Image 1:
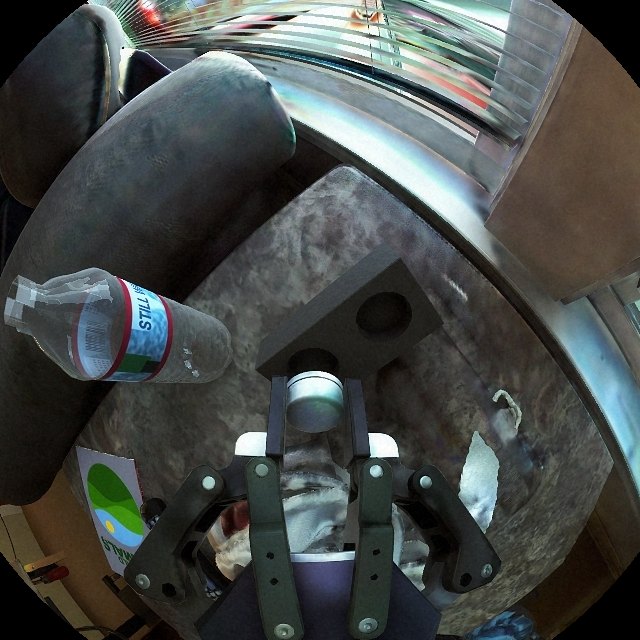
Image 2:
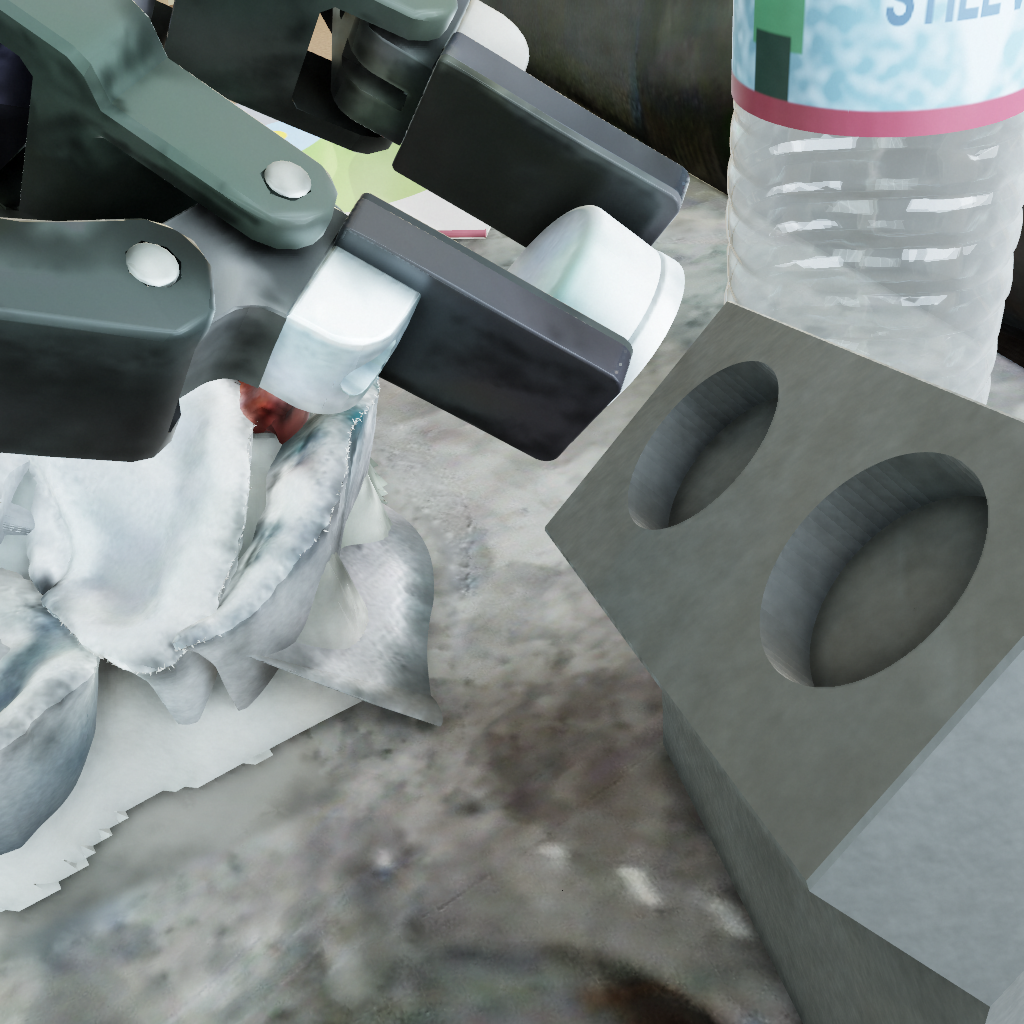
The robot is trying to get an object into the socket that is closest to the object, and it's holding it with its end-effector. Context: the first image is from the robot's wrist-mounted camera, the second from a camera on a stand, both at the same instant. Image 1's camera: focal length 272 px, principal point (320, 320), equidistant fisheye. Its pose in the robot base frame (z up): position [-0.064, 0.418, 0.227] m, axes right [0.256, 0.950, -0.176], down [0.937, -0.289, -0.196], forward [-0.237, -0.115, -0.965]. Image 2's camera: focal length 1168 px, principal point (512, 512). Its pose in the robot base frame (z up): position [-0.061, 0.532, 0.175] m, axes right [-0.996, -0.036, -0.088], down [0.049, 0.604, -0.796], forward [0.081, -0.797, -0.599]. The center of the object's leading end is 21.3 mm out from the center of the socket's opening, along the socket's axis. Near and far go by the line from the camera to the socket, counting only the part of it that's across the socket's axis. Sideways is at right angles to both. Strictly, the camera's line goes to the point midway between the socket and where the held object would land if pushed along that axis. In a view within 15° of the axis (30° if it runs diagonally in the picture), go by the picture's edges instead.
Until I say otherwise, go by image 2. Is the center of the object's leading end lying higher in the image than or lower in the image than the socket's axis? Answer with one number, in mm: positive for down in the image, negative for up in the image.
-2.6
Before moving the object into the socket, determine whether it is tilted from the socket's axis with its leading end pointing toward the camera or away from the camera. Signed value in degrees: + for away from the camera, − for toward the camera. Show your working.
If it were straight, the object would be seen about 69° from end-on
It's seen about 69° from end-on
Its tail end leans 69 - 69 = 0°
=> 0
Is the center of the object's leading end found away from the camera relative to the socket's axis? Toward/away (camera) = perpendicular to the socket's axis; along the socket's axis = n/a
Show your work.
Image 2: leading end at (609, 346), socket at (699, 444)
Image 1: leading end at (314, 392), socket at (313, 369)
Let g be the gap along the axis, d the offset away from image 2's camera, and s the offset downward in image 2
s ≈ -2.6 mm
In image 2 it looks 18.1 mm out along the axis: 0.89 g + 0.46 d = 18.1
In image 1 it looks -0.1 mm across the axis (right is positive): -0.79 d + 0.61 s = -0.1
Solving: g = 21.3 mm, d = -1.9 mm
=> no
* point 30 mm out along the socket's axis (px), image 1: (315, 410)
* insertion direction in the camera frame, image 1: [-0.05, -0.51, 0.86]
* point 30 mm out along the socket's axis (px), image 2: (547, 320)
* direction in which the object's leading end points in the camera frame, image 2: [0.76, 0.53, 0.38]
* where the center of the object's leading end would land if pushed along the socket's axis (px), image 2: (715, 434)
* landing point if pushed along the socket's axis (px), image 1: (312, 364)
